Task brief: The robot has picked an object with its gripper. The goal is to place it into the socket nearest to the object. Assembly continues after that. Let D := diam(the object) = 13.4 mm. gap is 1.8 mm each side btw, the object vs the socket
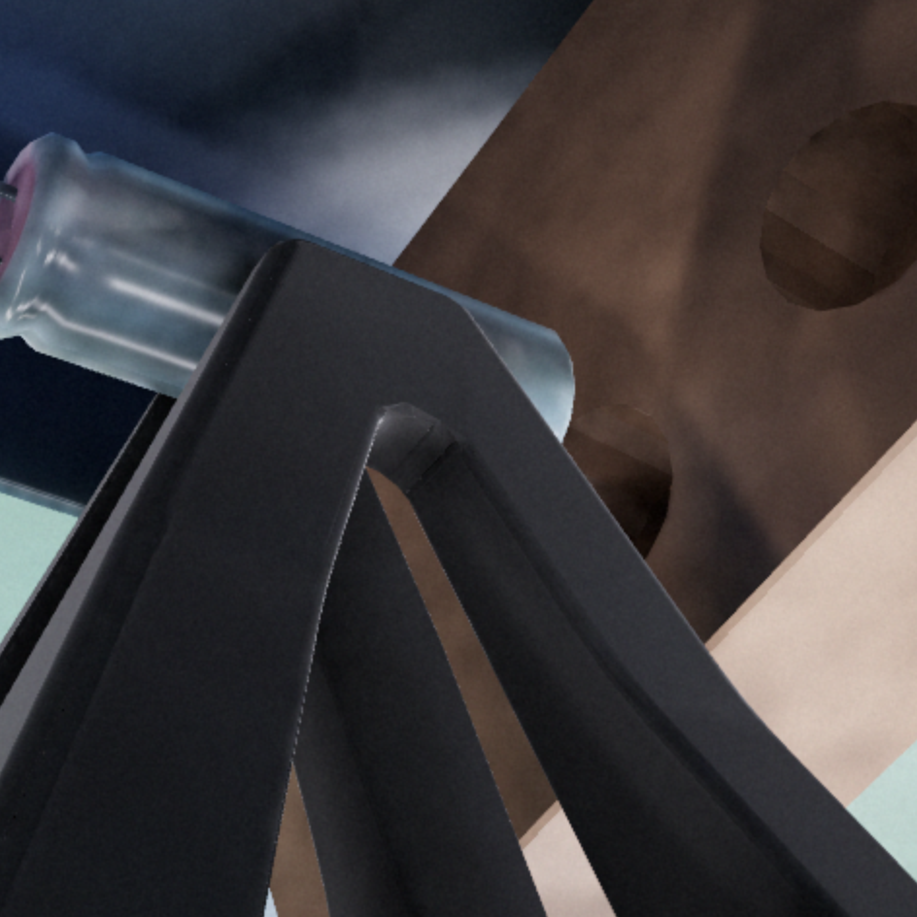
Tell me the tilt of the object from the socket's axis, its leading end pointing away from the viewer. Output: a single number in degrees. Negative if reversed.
-6
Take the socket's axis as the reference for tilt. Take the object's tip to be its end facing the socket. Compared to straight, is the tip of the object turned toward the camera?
Yes
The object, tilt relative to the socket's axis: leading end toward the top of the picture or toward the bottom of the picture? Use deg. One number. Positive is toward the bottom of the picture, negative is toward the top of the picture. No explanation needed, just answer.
-4
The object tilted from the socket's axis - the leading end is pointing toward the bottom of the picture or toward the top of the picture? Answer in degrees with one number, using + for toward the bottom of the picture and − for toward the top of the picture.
-4
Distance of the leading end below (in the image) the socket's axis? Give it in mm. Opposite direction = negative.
-3.8
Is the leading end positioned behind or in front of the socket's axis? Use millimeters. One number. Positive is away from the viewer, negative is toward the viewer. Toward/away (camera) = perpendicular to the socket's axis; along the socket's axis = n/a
-8.3
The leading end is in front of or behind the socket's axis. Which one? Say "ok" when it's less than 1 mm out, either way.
In front
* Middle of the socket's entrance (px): (592, 502)
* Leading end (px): (522, 416)
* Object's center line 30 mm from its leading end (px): (154, 282)
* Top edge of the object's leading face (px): (555, 329)
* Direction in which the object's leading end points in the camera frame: [0.86, 0.32, 0.40]
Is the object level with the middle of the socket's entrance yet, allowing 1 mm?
No
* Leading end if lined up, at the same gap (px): (441, 435)
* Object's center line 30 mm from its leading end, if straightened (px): (183, 258)
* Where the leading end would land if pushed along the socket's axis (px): (676, 488)
